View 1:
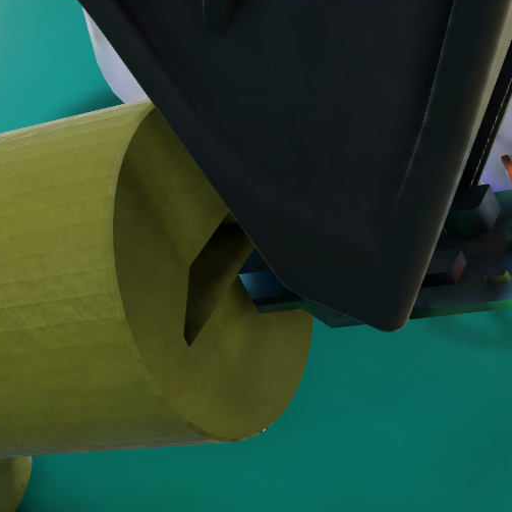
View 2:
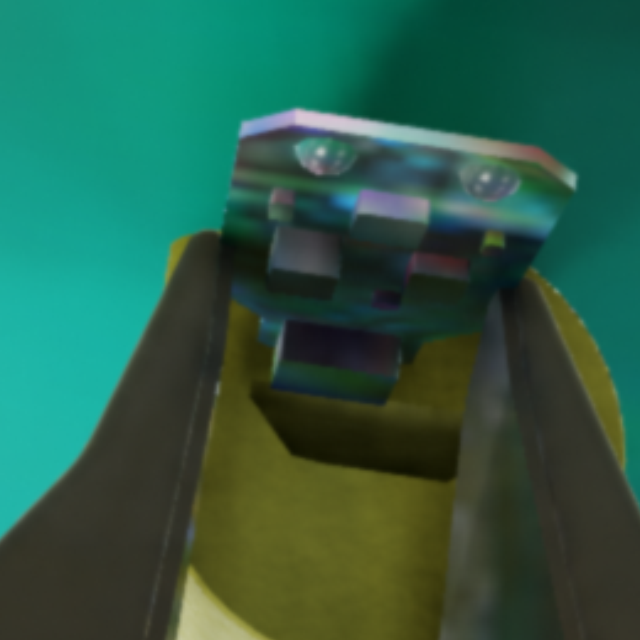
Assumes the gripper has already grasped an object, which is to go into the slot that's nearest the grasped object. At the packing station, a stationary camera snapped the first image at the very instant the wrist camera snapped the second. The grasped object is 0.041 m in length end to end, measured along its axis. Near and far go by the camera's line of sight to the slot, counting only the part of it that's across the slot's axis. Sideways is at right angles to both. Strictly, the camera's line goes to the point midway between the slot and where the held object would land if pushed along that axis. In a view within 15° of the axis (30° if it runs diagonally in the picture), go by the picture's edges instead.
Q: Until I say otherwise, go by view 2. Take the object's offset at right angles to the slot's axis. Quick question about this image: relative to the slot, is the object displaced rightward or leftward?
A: It's displaced leftward.

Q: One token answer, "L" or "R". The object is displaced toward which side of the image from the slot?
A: L

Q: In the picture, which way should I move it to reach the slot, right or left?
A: right

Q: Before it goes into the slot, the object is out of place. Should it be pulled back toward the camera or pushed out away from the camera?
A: Pulled back

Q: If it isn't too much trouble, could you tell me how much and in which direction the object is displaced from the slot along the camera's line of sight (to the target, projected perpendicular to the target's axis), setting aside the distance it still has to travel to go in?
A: 2.3 mm away from the camera
